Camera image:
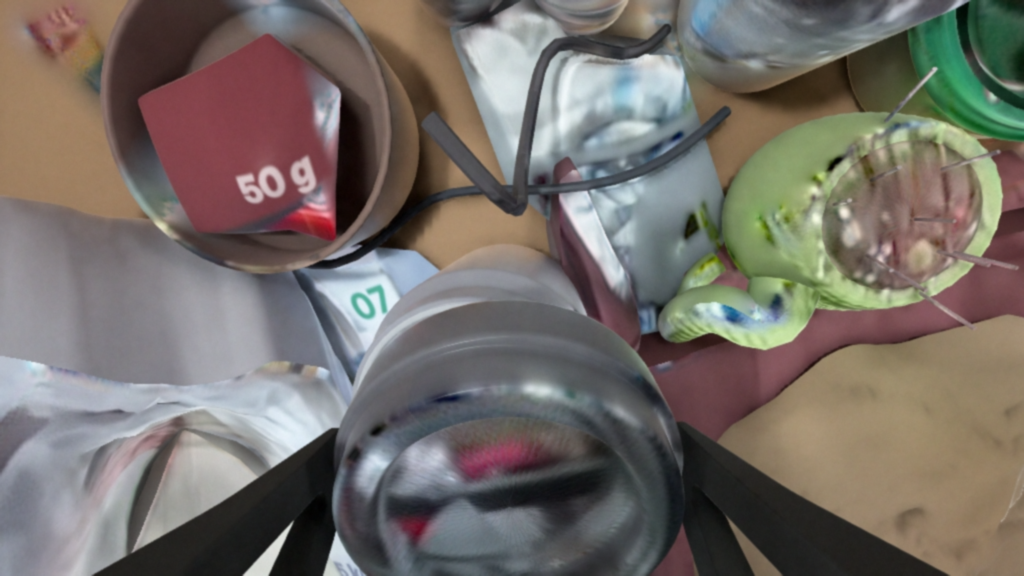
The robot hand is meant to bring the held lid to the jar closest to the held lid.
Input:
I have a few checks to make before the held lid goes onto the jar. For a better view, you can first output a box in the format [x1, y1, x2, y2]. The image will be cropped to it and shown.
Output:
[340, 16, 900, 576]
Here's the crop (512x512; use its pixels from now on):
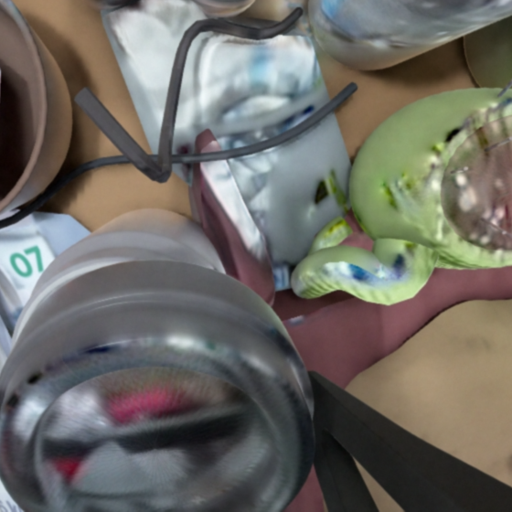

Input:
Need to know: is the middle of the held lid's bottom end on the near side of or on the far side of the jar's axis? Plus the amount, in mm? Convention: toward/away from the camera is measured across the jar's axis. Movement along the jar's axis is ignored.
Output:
7 mm to the near side

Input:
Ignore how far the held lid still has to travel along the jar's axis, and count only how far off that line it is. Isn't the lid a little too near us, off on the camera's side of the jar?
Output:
Yes

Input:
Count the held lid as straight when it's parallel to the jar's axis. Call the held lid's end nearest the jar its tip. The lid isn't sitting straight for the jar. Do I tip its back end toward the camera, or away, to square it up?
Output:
Toward

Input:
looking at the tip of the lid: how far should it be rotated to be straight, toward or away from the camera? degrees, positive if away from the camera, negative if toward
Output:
+11.2°

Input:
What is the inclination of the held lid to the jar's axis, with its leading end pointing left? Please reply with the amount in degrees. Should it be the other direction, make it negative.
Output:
7.8

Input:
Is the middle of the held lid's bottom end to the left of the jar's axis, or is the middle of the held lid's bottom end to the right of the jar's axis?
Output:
Right
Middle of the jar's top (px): (121, 370)
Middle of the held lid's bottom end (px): (154, 381)
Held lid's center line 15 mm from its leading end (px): (154, 422)
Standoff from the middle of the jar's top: 13 mm
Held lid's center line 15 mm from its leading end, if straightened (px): (149, 412)
